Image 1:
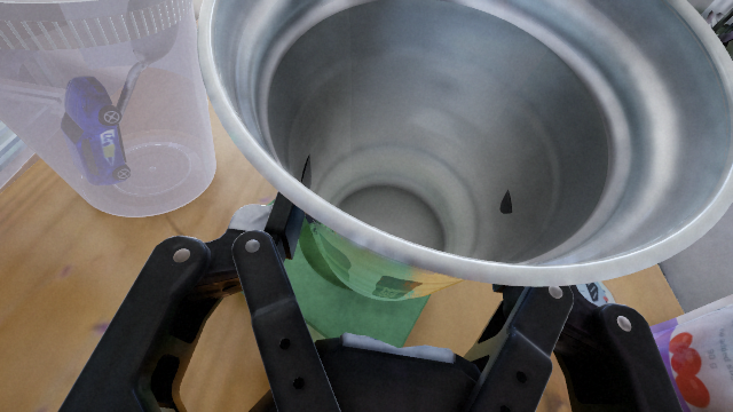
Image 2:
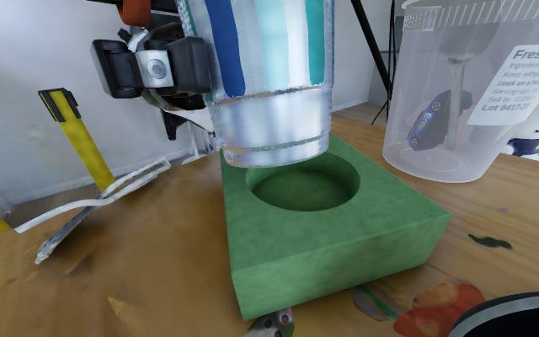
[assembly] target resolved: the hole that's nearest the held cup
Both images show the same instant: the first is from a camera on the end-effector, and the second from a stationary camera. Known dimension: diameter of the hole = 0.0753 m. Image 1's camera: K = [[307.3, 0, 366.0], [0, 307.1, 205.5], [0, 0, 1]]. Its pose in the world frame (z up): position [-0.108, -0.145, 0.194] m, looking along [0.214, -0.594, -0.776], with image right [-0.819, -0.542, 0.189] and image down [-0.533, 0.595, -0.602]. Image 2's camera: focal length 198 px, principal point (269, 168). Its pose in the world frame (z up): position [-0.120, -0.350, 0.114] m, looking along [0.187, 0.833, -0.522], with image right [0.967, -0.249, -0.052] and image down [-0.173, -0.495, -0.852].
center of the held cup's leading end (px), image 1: (385, 238)
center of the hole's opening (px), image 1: (361, 232)
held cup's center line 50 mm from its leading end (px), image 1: (402, 196)
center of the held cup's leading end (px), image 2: (276, 151)
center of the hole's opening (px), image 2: (300, 172)
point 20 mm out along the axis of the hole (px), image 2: (301, 145)
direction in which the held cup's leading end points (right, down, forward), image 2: [0.15, 0.94, 0.31]
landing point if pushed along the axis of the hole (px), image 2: (276, 172)
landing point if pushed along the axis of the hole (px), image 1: (378, 252)

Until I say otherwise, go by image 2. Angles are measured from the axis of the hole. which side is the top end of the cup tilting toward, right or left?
left

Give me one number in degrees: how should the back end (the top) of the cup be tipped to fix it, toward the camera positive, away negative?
+13°

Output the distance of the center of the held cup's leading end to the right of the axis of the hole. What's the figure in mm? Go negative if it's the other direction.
-16.2

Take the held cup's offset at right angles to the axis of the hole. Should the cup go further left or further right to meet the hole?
right
